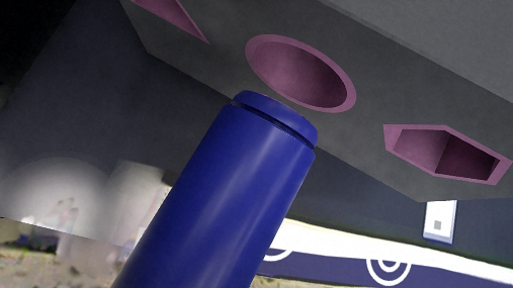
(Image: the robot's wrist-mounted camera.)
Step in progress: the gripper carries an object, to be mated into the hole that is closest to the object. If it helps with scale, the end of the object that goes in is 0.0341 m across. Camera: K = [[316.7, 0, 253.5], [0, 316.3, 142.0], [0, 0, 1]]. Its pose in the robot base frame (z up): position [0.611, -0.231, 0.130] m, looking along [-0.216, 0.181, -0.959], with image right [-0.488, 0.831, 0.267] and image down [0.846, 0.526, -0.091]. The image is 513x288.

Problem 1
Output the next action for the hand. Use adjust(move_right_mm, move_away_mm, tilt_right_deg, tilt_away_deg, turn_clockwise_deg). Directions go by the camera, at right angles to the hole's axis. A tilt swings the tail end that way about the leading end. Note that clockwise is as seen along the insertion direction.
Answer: adjust(-0.4, 5.3, 0, -8, 0)
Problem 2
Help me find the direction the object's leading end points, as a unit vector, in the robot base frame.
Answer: [-0.99, -0.03, 0.13]
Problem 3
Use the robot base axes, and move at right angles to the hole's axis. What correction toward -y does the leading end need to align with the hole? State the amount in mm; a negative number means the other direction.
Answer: -0.7
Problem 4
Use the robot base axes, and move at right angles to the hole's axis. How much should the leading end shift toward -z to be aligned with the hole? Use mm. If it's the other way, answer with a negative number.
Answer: +5.3
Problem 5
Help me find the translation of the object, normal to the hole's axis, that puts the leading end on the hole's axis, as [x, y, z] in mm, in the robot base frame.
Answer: [0.0, 0.7, -5.3]
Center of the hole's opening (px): [297, 78]
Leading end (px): [280, 111]
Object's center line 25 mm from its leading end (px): [240, 181]
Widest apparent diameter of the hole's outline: 104 px
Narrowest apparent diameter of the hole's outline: 48 px
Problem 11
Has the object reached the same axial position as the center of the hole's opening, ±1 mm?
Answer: No
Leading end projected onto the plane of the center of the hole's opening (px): [302, 72]
